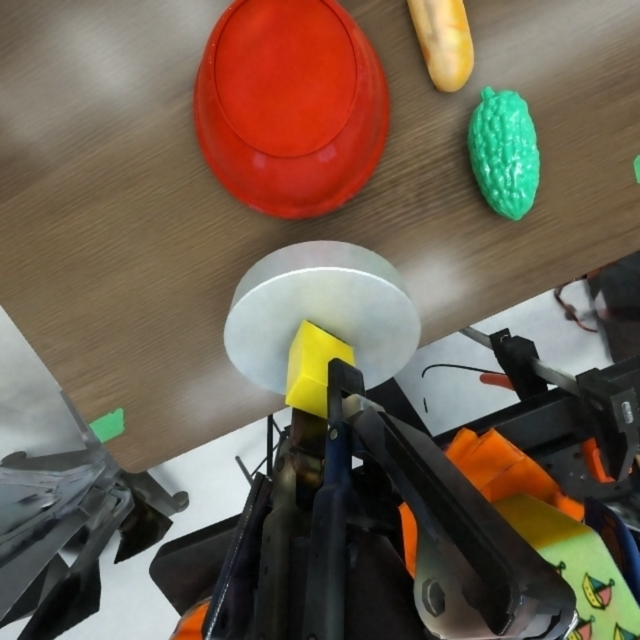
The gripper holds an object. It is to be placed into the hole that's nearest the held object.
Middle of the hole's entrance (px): (323, 349)
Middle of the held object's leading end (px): (320, 348)
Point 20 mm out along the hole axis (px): (324, 375)
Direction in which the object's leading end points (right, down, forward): [-0.02, -0.68, 0.73]
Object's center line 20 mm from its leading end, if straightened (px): (322, 375)
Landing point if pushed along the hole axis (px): (320, 345)
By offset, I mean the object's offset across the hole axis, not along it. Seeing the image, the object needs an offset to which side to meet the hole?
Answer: The right
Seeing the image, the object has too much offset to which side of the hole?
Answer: The left
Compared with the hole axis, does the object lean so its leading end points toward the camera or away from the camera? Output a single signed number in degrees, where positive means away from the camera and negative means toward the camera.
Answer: +1.2
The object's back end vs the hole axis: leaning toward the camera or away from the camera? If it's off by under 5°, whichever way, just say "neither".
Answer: neither
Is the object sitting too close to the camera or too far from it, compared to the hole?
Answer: Too close
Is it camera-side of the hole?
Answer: Yes.
